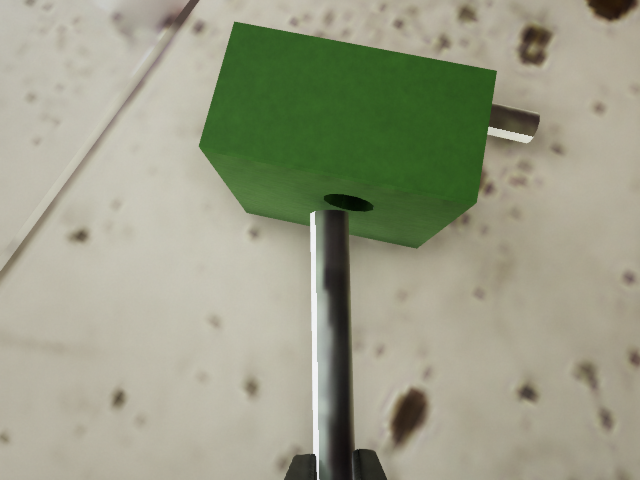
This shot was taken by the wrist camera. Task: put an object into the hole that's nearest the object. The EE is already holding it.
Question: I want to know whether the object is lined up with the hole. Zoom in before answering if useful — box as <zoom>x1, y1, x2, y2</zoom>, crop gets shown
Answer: <zoom>260, 170, 460, 370</zoom>
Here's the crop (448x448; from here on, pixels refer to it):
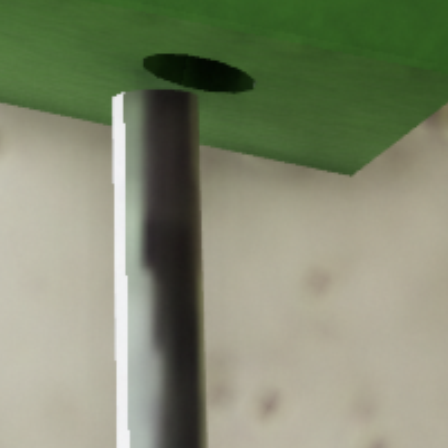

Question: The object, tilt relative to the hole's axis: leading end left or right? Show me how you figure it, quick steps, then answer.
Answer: Leading end at (155, 99)
30 mm back along its center line: (161, 390)
If it were straight, that would be at (93, 383)
The difference has a component of 68.2 px right
At about 9.98 px/mm, that's 68.2 / 9.98 = 6.8 mm
Its rear end leans asin(6.8 / 30) = 13° that way, so its leading end points left
Answer: left

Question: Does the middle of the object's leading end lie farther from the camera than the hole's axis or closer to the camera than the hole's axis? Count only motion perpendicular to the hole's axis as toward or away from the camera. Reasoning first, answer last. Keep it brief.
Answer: Leading end at (155, 99), hole at (198, 74)
Gap along the axis ≈ 2.3 mm
Pushed straight in, it lands at (159, 78)
Its miss has a component of 12.2 px farther from the camera
Scale that way ≈ 2.61 px/mm
Offset = 12.2 / 2.61 = 4.7 mm
Answer: farther

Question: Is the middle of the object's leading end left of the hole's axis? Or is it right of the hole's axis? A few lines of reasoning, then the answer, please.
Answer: Leading end at (155, 99), hole at (198, 74)
Gap along the axis ≈ 2.3 mm
Pushed straight in, it lands at (159, 78)
Its miss has a component of 36.9 px left
Scale that way ≈ 9.65 px/mm
Offset = 36.9 / 9.65 = 3.8 mm
Answer: left

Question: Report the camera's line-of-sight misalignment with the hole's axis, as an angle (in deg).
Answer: 74°

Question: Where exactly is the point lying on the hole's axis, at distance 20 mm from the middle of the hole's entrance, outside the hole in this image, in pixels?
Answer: (157, 268)

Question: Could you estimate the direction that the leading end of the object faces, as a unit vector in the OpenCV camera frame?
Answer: [-0.02, -0.99, 0.17]

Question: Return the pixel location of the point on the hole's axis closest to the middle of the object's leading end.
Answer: (193, 95)
